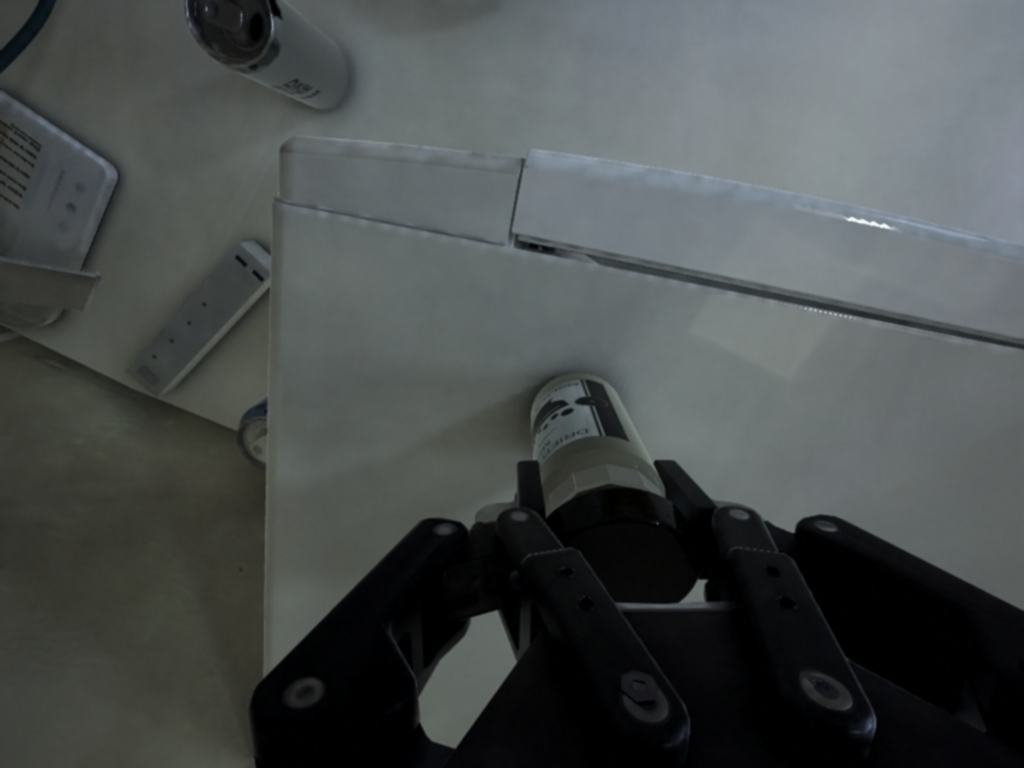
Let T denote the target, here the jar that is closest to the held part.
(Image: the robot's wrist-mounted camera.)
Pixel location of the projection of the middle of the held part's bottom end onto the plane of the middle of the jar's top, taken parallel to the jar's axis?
(608, 533)
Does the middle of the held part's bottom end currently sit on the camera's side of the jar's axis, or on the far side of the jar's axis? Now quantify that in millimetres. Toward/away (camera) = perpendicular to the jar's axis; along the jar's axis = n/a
0 mm
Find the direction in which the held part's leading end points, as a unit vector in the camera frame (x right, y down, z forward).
[-0.01, -0.52, 0.85]
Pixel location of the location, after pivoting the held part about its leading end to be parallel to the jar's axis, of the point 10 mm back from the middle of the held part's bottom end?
(617, 567)
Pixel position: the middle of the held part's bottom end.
(611, 543)
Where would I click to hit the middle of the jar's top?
(609, 535)
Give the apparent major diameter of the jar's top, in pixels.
128 px
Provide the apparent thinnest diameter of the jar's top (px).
103 px
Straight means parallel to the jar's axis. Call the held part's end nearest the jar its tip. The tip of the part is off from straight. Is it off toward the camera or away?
toward
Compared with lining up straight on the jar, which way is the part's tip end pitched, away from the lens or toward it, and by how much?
Toward the lens, 10°
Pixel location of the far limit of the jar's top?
(622, 583)
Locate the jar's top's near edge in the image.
(594, 482)
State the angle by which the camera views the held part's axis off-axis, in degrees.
51 deg
